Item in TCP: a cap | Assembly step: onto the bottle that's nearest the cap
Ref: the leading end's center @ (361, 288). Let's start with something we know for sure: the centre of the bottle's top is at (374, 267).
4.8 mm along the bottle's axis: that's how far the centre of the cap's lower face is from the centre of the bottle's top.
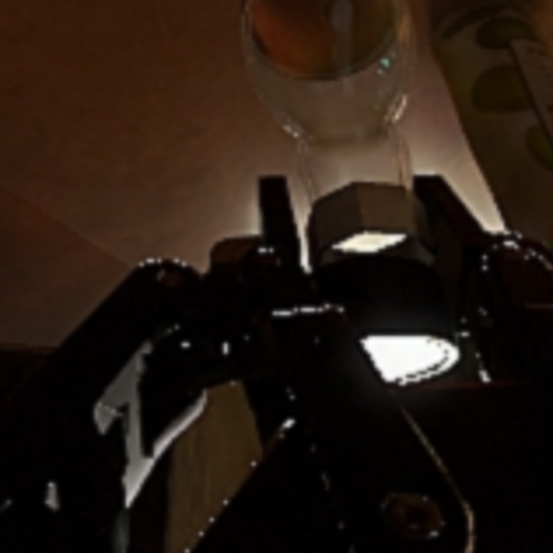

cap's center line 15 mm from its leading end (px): (373, 354)
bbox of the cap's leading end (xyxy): [285, 253, 439, 317]
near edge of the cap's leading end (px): (355, 254)
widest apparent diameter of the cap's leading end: 156 px
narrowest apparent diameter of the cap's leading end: 62 px
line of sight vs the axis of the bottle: 57 deg
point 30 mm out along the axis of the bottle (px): (398, 396)
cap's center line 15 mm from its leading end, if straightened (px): (372, 350)
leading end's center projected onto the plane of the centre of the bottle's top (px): (358, 269)
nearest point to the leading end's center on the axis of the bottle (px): (377, 285)
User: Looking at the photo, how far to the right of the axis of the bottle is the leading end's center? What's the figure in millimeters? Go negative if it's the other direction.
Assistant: -3.6
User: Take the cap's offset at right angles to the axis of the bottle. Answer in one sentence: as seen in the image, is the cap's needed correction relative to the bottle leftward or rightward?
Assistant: Its needed correction is rightward.
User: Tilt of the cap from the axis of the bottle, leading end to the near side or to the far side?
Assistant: near side
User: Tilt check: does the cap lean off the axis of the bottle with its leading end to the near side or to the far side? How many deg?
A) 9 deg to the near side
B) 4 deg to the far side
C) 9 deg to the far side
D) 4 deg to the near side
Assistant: A
